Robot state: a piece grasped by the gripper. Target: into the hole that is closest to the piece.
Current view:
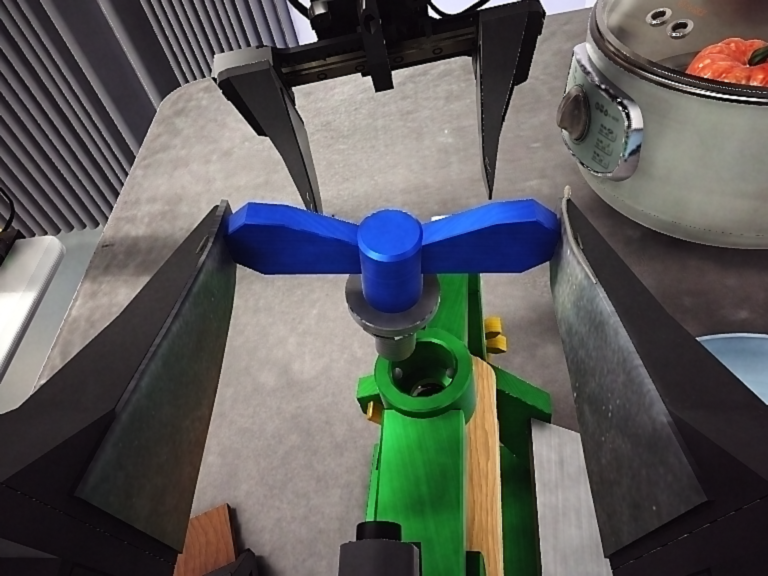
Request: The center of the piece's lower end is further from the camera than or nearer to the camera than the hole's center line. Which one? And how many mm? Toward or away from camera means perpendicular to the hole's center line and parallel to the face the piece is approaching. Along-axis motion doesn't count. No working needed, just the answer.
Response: Further, 4.0 mm
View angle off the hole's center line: 34°
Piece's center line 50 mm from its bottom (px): [390, 238]
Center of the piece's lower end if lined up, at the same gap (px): [418, 351]
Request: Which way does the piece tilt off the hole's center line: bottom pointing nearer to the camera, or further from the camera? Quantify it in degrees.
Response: Further, 9°
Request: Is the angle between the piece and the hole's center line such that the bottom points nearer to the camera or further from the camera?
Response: Further
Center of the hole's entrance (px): [422, 366]
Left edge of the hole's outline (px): [389, 374]
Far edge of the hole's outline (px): [415, 340]
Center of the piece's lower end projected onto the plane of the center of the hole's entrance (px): [399, 360]
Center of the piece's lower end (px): [395, 345]
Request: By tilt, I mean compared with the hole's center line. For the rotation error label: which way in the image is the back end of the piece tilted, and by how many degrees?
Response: Right, 7°
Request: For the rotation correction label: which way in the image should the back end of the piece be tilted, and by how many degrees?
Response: Left, 7°
